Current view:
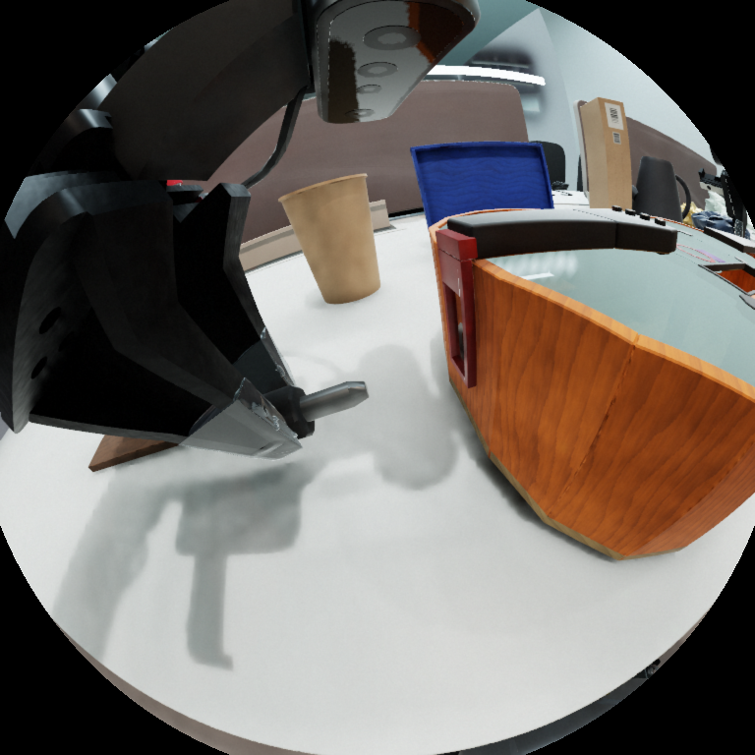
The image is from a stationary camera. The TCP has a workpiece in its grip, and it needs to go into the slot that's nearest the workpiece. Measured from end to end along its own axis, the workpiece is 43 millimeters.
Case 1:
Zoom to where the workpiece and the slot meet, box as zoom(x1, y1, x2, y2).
zoom(240, 190, 520, 470)
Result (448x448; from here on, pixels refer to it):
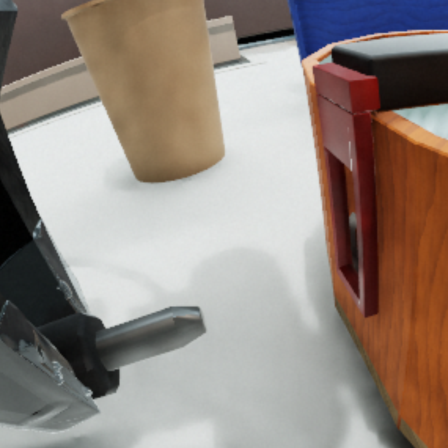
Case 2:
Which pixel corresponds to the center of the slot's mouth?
(345, 225)
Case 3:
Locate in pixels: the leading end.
(203, 318)
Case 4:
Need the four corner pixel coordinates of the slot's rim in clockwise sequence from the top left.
(328, 152), (351, 173), (359, 295), (340, 265)
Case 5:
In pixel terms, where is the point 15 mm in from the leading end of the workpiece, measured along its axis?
(131, 342)
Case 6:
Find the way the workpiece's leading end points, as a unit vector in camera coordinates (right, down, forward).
[0.95, -0.32, -0.06]
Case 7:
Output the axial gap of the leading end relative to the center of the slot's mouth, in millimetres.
29.2
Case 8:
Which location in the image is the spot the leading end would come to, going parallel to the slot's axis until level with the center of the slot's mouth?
(348, 278)
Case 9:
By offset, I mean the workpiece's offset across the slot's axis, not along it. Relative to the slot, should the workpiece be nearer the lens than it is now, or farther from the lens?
Nearer
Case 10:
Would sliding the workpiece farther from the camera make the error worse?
Yes
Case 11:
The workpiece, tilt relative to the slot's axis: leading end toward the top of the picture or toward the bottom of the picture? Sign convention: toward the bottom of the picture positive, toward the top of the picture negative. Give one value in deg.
-3.3
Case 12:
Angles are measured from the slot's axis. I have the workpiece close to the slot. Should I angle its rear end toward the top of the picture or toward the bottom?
Top
